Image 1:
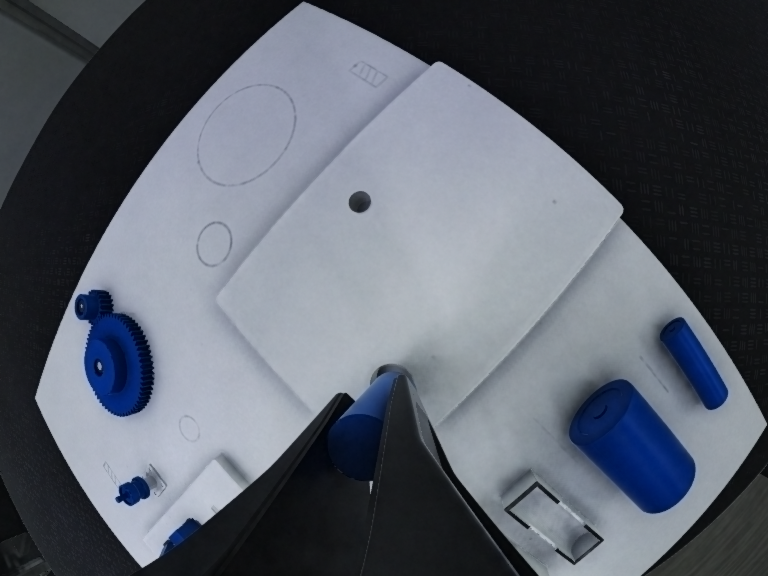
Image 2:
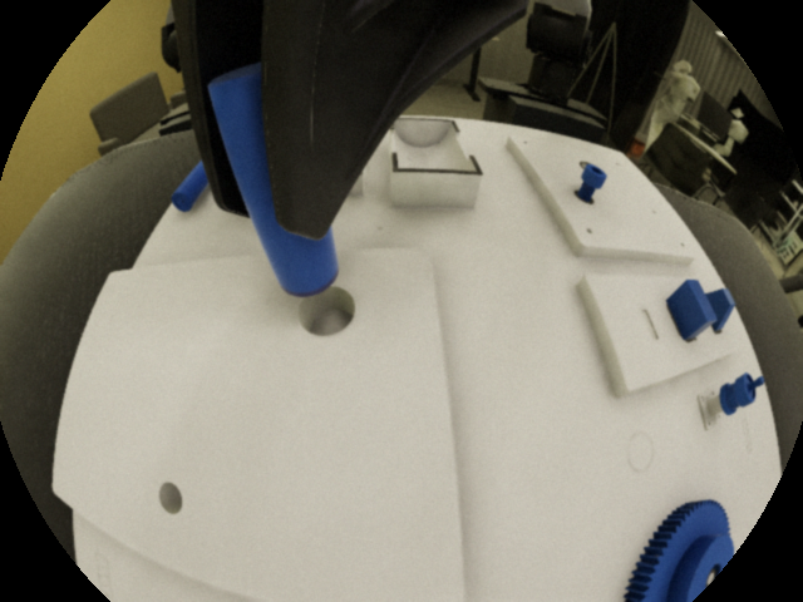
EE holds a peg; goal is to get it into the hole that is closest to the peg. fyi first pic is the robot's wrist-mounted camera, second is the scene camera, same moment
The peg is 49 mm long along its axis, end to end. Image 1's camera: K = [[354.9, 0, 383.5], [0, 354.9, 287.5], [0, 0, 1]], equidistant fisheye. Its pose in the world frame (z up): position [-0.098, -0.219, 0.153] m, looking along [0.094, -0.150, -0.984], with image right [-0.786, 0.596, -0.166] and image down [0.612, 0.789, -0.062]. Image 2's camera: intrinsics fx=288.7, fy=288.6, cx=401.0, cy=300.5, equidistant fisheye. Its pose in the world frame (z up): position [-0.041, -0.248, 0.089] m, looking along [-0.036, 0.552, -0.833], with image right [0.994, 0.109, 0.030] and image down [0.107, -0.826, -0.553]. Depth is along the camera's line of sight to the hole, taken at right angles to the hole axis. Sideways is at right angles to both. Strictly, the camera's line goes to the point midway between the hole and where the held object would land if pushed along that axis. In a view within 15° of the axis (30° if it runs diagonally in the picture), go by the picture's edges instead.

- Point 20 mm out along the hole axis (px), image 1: x=382, y=397

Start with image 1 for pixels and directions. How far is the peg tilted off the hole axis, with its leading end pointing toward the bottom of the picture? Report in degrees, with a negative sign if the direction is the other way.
-1
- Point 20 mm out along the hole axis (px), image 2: x=310, y=264
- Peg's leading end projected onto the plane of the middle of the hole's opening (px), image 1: x=399, y=385
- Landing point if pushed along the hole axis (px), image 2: x=319, y=303
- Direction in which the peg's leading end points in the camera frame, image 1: [0.17, 0.04, 0.98]
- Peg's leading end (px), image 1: x=394, y=393
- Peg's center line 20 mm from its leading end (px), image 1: x=384, y=410
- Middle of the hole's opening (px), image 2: x=325, y=309
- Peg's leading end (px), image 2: x=308, y=272
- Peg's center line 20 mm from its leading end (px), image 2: x=289, y=209
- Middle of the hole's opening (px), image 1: x=391, y=385
